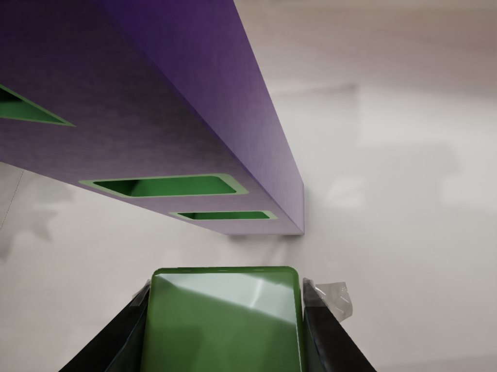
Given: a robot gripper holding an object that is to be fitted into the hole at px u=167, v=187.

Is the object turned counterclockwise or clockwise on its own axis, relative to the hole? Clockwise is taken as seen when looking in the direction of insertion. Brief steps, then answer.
Across its leading end, its midline runs from (161,273) to (293,272)
Matched to the hole, that would run from (167,277) to (293,268)
So it's rolled about 14° clockwise
Answer: Clockwise
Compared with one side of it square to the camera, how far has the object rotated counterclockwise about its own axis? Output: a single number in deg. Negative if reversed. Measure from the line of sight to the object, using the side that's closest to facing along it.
4
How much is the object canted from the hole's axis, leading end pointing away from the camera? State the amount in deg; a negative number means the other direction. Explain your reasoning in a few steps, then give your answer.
If it were straight, the object would be seen about 91° from end-on
It's seen about 78° from end-on
Its rear end leans 91 - 78 = 13° toward the camera, so its leading end points away from the camera
Answer: 13
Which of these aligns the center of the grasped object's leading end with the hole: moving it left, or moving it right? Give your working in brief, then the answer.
Leading end at (227,273), hole at (167,187)
Gap along the axis ≈ 28.9 mm
Pushed straight in, it lands at (230,186)
Its miss has a component of 63.2 px right
Scale that way ≈ 2.87 px/mm
Offset = 63.2 / 2.87 = 22.0 mm
Answer: Left
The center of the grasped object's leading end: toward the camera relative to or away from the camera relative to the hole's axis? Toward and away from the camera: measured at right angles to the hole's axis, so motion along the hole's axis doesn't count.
Toward
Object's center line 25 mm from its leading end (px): (225,360)
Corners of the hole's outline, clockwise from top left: (89,182), (216,175), (238,193), (130,196)
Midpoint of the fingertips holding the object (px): (228,301)
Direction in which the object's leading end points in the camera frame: [-0.01, -0.89, 0.45]
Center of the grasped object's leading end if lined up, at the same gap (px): (160,271)
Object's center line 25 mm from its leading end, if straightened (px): (224,357)
